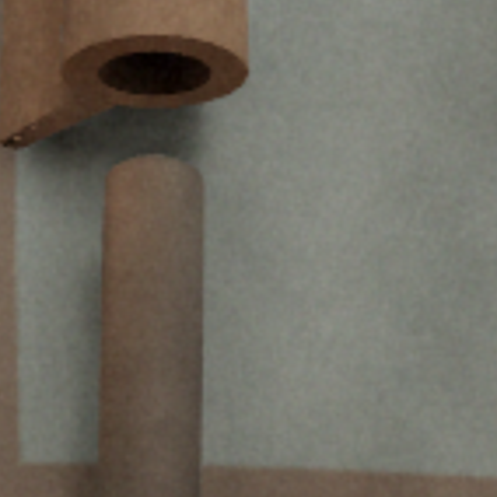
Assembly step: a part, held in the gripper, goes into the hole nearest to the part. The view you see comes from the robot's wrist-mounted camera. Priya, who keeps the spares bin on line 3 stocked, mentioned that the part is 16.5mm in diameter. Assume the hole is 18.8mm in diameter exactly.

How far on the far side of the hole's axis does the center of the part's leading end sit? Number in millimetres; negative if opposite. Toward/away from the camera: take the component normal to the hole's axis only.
2.1
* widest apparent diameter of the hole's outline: 113 px
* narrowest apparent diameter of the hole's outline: 44 px
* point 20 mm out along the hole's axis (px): (154, 183)
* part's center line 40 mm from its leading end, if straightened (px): (154, 395)
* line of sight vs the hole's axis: 66°
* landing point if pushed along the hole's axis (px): (155, 79)
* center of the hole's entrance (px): (154, 74)
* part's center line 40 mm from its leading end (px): (150, 395)
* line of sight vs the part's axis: 69°
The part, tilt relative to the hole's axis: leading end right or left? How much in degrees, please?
right, 1°
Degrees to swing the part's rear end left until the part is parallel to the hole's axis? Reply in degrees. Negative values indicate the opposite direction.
-1
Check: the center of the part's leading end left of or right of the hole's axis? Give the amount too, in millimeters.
right, 0.1 mm
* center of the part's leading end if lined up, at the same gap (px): (154, 157)
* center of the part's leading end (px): (155, 161)
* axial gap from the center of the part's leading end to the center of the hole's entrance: 15.4 mm
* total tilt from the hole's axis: 2°
